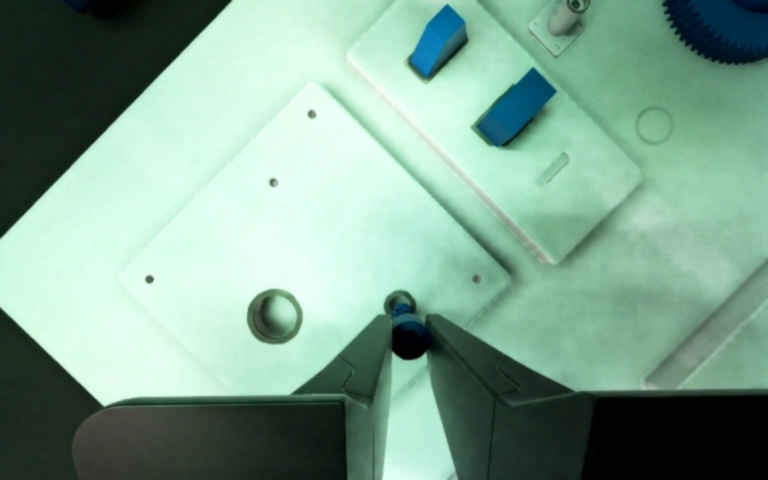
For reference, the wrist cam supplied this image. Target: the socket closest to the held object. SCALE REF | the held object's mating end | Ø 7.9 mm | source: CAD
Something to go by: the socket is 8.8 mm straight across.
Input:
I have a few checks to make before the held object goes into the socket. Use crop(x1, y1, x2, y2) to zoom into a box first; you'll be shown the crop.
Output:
crop(350, 260, 450, 360)
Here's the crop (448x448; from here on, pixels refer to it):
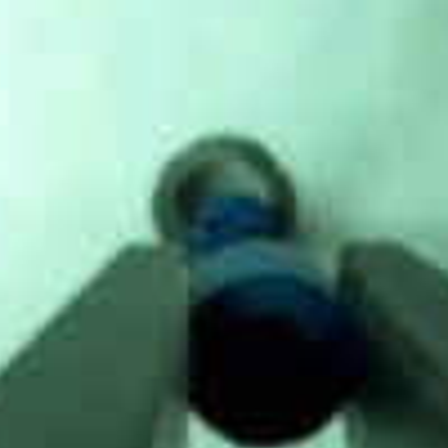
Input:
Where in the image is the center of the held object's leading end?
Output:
[236, 236]
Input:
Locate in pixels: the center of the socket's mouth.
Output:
[223, 209]
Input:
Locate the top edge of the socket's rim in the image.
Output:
[224, 158]
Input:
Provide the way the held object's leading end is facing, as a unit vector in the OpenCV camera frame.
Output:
[-0.02, -0.09, 1.00]
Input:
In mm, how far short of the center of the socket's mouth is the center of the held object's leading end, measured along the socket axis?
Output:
Unclear when looking along the axis: roughly 0 to 11 mm. A look from the side would settle it.
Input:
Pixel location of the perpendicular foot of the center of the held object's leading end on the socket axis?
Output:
[225, 216]
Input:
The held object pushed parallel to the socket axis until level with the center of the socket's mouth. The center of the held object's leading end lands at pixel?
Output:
[234, 228]
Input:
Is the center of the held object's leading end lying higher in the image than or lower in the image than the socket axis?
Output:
Lower
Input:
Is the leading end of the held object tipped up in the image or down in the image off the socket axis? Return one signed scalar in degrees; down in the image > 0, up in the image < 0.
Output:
-4
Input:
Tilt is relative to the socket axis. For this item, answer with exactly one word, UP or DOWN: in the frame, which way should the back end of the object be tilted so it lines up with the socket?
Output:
UP
